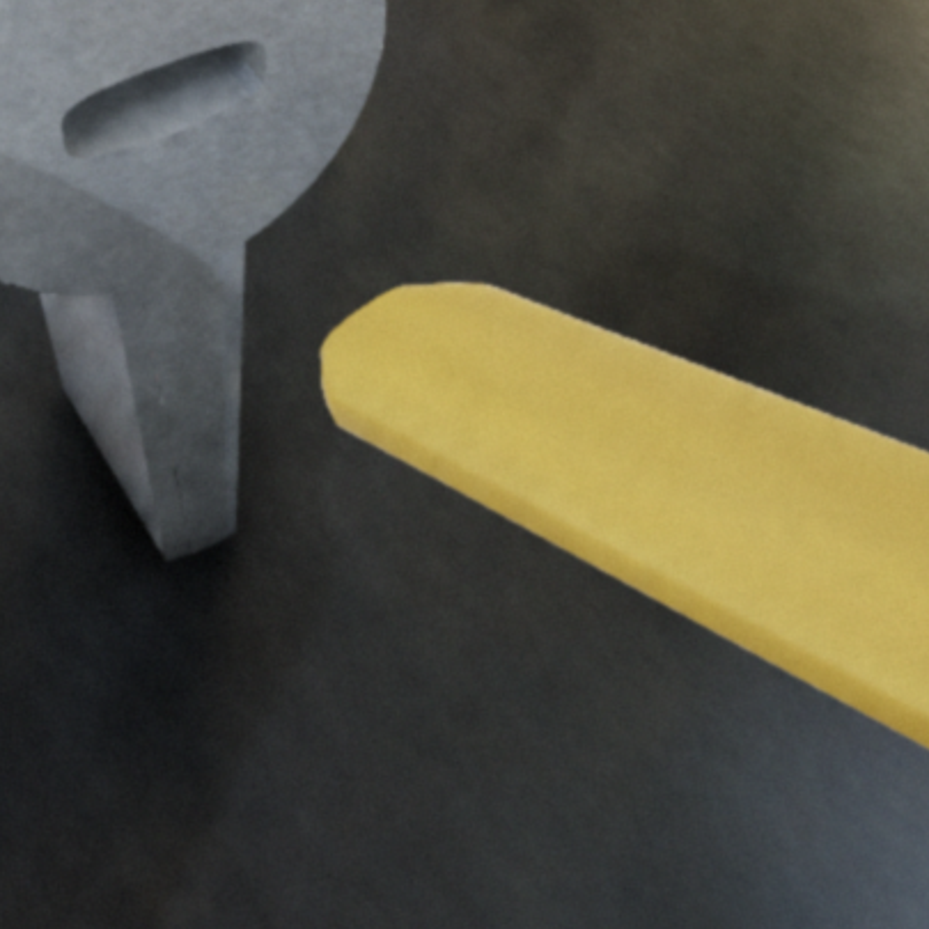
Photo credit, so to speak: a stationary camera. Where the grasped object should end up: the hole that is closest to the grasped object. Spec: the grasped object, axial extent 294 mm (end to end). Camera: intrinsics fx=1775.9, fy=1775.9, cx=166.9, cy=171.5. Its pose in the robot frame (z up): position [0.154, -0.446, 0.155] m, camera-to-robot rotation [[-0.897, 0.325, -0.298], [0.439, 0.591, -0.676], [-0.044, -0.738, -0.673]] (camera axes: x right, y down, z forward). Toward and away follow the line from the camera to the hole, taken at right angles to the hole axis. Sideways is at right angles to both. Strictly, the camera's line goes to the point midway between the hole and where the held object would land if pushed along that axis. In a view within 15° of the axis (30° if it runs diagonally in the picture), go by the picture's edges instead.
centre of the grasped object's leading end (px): [368, 332]
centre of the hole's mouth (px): [166, 100]
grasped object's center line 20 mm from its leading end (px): [537, 416]
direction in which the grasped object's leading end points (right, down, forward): [-0.60, -0.27, 0.75]
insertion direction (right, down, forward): [-0.44, -0.59, 0.68]
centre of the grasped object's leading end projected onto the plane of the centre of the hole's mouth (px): [197, 115]
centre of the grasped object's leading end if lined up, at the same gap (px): [337, 320]
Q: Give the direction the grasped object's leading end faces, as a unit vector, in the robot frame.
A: [0.22, -0.93, -0.28]
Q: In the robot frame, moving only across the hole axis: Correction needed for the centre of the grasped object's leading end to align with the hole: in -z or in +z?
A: +z
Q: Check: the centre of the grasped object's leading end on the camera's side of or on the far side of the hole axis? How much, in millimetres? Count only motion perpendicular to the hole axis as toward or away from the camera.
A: 4.5 mm to the far side
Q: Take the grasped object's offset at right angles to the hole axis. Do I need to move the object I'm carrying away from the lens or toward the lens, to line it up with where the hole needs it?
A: I need to move it toward the lens.
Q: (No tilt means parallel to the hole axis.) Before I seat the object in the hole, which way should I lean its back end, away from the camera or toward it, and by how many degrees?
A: Away from the camera, by 9 degrees.
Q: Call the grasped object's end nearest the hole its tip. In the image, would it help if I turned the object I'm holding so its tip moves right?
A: Yes
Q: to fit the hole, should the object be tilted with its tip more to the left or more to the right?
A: right
